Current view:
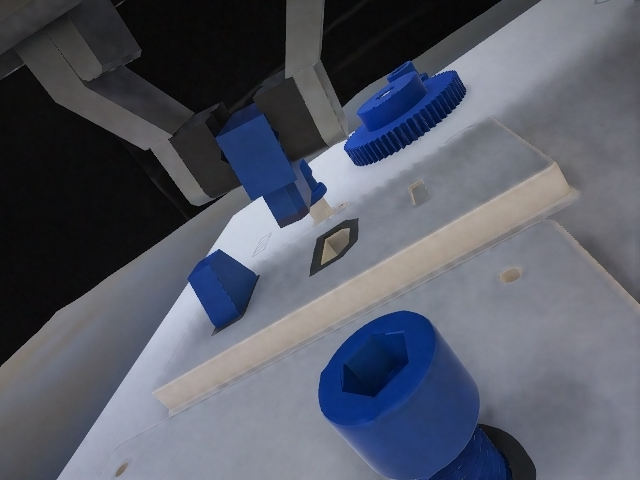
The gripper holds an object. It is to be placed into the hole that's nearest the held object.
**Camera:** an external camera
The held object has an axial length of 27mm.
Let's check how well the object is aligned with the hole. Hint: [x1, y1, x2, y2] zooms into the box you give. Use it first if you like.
[160, 60, 450, 350]
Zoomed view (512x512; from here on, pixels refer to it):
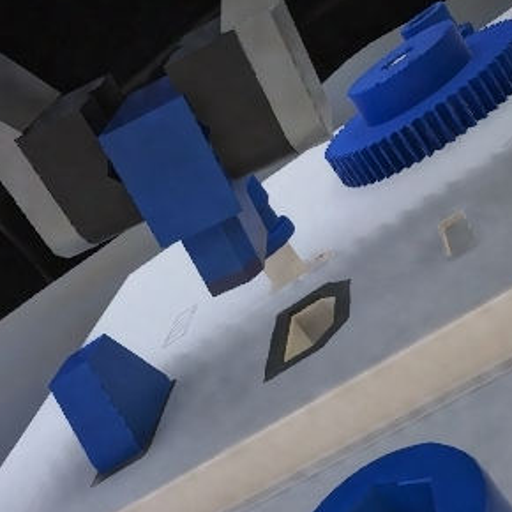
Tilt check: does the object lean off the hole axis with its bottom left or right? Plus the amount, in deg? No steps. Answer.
9° left
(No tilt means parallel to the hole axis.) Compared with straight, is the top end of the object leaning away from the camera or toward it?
Toward
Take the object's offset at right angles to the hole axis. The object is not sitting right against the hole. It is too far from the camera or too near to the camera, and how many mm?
Too near to the camera, by 5.5 mm.
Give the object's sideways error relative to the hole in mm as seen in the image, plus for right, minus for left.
-2.3 mm
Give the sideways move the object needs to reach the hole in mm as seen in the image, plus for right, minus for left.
+2.3 mm
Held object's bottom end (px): x=242, y=260
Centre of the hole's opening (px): x=308, y=322
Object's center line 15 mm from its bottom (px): x=193, y=172
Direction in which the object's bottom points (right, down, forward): [0.43, 0.78, 0.46]
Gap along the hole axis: 16.0 mm
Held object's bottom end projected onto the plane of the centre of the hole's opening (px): x=304, y=340
